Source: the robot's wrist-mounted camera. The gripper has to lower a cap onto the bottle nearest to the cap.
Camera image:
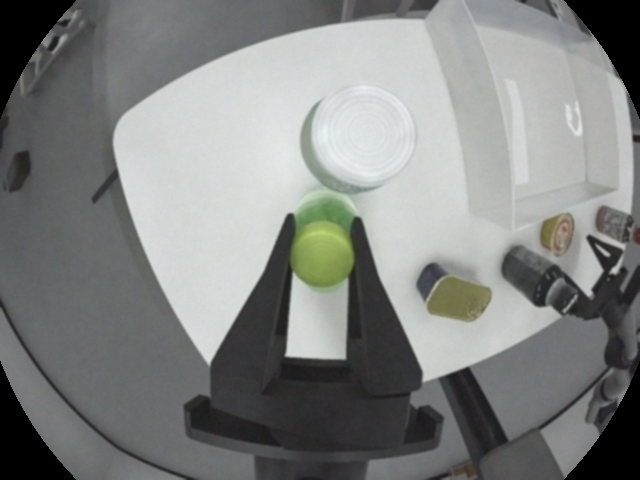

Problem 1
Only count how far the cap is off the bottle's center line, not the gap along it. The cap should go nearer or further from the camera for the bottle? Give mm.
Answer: Further, 16.6 mm.
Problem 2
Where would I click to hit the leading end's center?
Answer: (322, 250)
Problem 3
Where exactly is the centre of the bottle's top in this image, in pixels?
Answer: (324, 273)
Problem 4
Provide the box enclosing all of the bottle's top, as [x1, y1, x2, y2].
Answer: [301, 252, 347, 293]
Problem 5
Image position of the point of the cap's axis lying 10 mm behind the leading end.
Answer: (321, 259)
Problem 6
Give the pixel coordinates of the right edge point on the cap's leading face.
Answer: (352, 250)
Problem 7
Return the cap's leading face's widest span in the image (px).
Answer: 61 px
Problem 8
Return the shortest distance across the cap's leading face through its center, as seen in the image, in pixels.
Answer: 56 px
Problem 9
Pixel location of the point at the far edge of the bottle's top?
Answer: (324, 293)
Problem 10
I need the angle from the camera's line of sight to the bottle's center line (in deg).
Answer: 27 deg
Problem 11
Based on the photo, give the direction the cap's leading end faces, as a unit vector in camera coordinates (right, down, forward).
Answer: [0.03, -0.34, 0.94]
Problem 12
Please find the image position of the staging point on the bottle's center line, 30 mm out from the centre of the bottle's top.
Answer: (324, 305)
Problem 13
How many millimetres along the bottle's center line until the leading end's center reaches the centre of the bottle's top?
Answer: 7.4 mm
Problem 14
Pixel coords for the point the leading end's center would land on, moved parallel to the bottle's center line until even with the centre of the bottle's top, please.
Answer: (322, 245)
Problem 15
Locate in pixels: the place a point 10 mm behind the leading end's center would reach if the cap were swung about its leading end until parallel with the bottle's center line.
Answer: (322, 258)
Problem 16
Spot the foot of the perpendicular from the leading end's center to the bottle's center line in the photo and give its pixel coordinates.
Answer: (324, 280)
